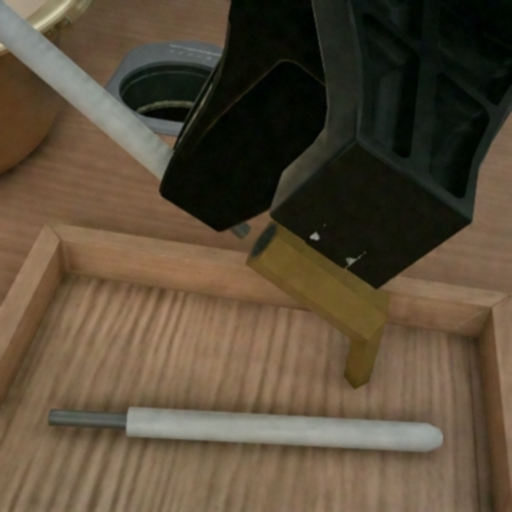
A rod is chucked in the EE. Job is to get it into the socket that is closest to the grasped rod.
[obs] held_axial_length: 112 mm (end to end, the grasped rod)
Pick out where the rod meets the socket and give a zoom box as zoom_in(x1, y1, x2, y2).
zoom_in(200, 200, 300, 300)
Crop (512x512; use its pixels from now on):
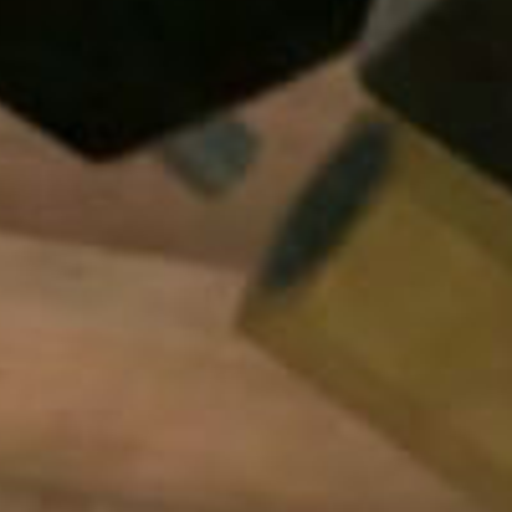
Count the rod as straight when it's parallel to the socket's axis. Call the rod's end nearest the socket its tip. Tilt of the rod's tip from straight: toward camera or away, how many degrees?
Away, 4°
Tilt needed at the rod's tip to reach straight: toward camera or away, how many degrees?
Toward, 4°
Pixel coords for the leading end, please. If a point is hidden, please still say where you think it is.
(232, 169)
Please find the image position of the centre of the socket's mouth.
(327, 207)
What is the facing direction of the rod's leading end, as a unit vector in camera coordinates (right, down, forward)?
[0.71, 0.61, 0.34]
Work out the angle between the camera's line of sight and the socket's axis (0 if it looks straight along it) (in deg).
74°
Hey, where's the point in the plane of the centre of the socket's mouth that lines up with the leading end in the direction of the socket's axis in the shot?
(318, 232)
